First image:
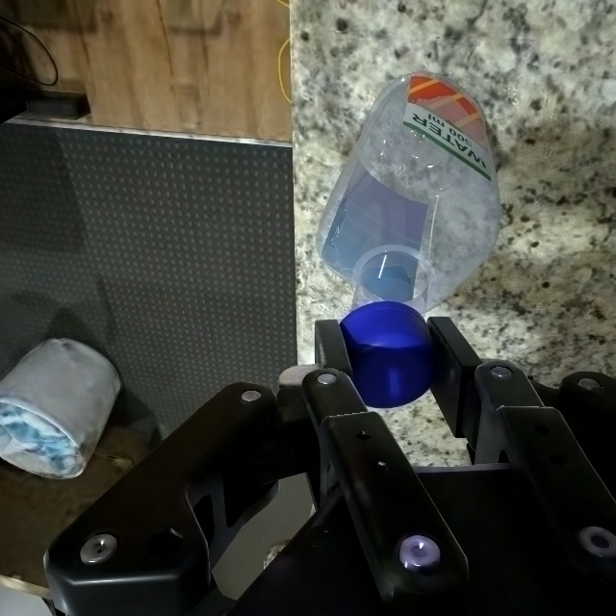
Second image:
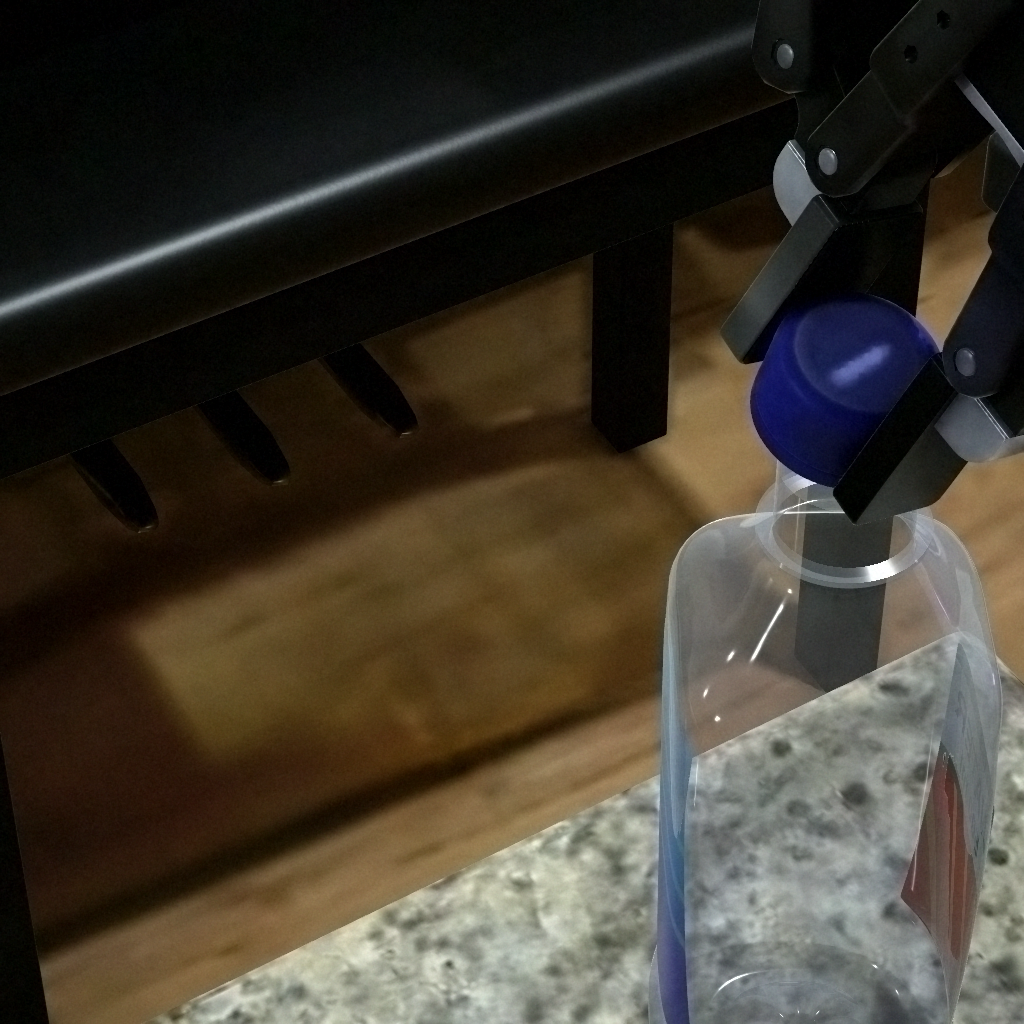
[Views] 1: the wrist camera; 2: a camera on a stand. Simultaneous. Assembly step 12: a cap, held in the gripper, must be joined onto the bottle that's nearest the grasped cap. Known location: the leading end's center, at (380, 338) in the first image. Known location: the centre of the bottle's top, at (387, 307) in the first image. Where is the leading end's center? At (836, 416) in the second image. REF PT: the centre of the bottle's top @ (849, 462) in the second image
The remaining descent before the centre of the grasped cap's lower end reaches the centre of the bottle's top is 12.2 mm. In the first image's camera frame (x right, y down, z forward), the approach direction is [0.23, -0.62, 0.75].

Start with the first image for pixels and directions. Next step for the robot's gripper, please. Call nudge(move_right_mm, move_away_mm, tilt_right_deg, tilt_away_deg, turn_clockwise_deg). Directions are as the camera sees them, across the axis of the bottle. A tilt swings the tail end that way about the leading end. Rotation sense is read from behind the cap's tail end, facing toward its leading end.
nudge(0.5, -3.4, -15, 4, 0)
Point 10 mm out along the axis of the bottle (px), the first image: (384, 327)
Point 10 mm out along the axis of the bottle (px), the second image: (853, 421)
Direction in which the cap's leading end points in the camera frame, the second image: [-0.18, 0.54, 0.82]
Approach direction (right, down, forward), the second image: [0.01, 0.71, 0.71]
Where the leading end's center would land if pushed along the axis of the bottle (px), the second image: (831, 467)
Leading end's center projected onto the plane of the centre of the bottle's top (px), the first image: (384, 315)
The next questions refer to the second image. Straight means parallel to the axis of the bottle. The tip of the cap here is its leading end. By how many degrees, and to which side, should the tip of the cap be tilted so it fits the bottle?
12.1° to the right
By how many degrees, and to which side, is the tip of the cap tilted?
12.1° to the left
